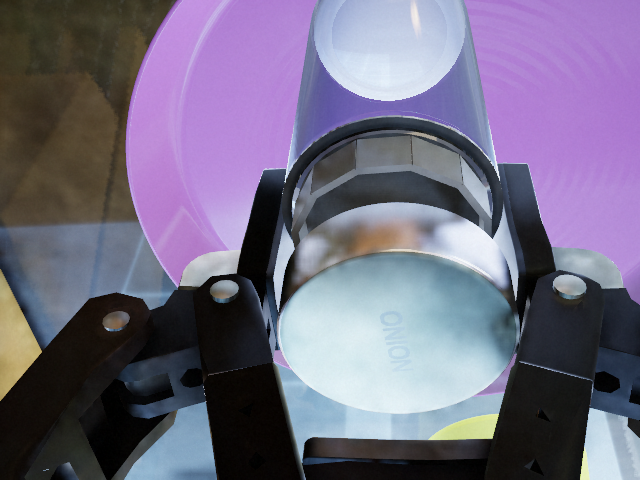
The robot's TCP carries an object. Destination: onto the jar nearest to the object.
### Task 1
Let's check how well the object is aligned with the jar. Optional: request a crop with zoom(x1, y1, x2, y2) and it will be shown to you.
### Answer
zoom(310, 60, 640, 390)
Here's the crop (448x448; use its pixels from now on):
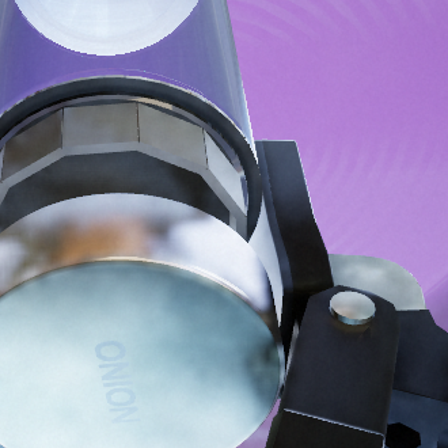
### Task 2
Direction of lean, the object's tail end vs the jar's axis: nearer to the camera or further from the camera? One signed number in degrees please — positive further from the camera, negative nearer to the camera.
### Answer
-1
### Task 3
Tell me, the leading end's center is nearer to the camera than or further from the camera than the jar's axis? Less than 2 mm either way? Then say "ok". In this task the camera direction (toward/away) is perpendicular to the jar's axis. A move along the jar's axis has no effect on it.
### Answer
Further
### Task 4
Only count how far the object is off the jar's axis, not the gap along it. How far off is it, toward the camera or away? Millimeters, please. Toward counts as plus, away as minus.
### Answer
-9.6 mm
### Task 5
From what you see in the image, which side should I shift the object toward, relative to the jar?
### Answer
The left
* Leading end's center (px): (116, 315)
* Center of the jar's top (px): (110, 252)
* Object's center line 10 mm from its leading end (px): (117, 366)
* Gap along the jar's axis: 2.7 mm
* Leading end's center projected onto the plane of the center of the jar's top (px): (116, 302)
